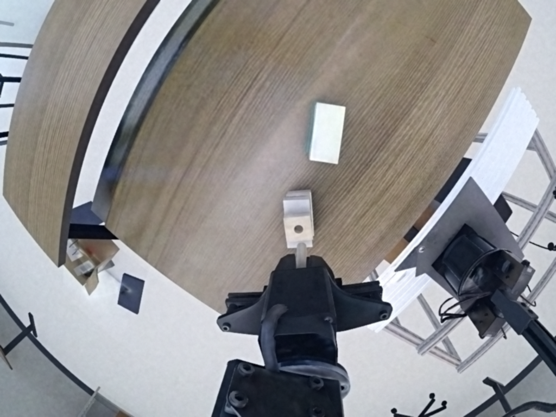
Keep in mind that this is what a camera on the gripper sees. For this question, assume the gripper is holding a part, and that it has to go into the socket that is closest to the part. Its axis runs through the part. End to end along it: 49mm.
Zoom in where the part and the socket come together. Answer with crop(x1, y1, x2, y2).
crop(250, 200, 350, 300)
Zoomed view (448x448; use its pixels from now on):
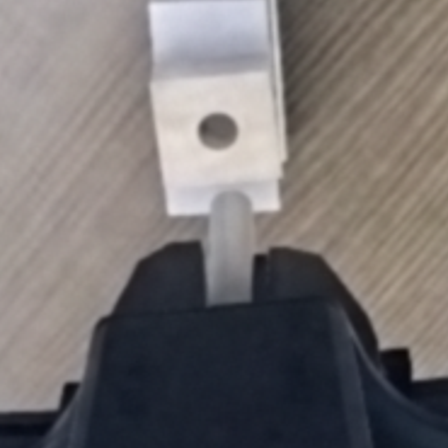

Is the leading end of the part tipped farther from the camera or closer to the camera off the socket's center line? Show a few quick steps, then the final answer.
Leading end at [231, 208]
30 mm back along its center line: [234, 299]
If it were straight, that would be at [229, 281]
The difference has a component of 17.9 px farther from the camera
At about 4.84 px/mm, that's 17.9 / 4.84 = 3.7 mm
Its tail end leans asin(3.7 / 30) = 7° that way, so its leading end points closer to the camera
=> Closer

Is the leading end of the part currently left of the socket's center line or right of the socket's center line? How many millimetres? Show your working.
Leading end at [231, 208], socket at [217, 131]
Gap along the axis ≈ 51.3 mm
Pushed straight in, it lands at [232, 117]
Its miss has a component of 14.2 px right
Scale that way ≈ 4.07 px/mm
Offset = 14.2 / 4.07 = 3.5 mm
=> 3.5 mm right

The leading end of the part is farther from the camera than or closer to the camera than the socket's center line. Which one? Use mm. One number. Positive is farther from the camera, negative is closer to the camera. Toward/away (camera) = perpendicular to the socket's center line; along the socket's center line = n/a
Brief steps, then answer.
Leading end at [231, 208], socket at [217, 131]
Gap along the axis ≈ 51.3 mm
Pushed straight in, it lands at [232, 117]
Its miss has a component of 15.0 px closer to the camera
Scale that way ≈ 3.79 px/mm
Offset = 15.0 / 3.79 = 4.0 mm
=> -4.0
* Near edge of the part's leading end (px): [232, 190]
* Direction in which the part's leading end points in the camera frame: [0.06, -0.41, 0.91]
